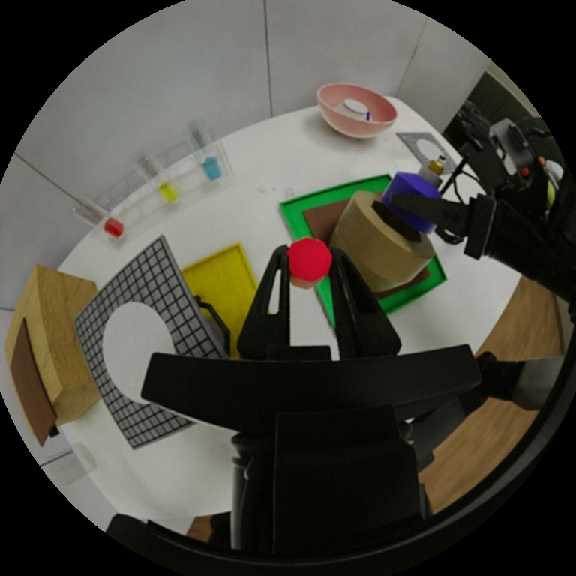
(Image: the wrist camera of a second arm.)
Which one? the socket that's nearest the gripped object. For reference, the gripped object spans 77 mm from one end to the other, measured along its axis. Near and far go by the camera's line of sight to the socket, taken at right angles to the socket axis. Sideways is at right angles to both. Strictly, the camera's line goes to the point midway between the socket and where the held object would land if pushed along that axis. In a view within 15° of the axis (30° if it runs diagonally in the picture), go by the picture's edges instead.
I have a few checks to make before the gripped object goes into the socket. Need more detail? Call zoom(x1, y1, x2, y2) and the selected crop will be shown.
zoom(340, 150, 480, 290)
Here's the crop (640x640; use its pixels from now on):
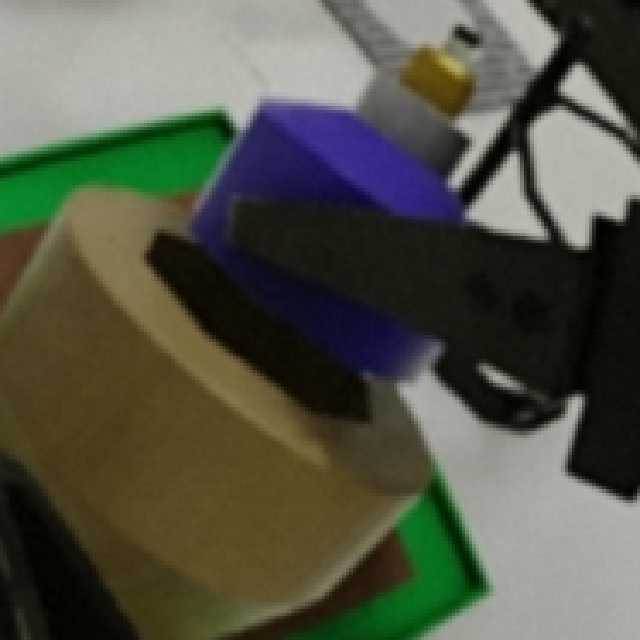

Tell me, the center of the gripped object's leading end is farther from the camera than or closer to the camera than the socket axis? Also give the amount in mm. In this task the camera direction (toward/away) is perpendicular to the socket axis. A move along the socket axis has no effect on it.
Unclear from this view: somewhere between 2.0 mm farther and 15.0 mm farther. I'd look again from closer, or from another side.

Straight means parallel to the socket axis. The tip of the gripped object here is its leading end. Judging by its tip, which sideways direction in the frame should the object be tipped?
Left

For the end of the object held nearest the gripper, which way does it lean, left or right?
left
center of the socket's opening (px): (264, 321)
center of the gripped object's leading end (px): (303, 291)
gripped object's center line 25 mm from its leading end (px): (358, 209)
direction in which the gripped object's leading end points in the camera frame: [-0.28, 0.61, 0.74]
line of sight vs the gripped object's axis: 76°
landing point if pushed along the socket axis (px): (279, 323)
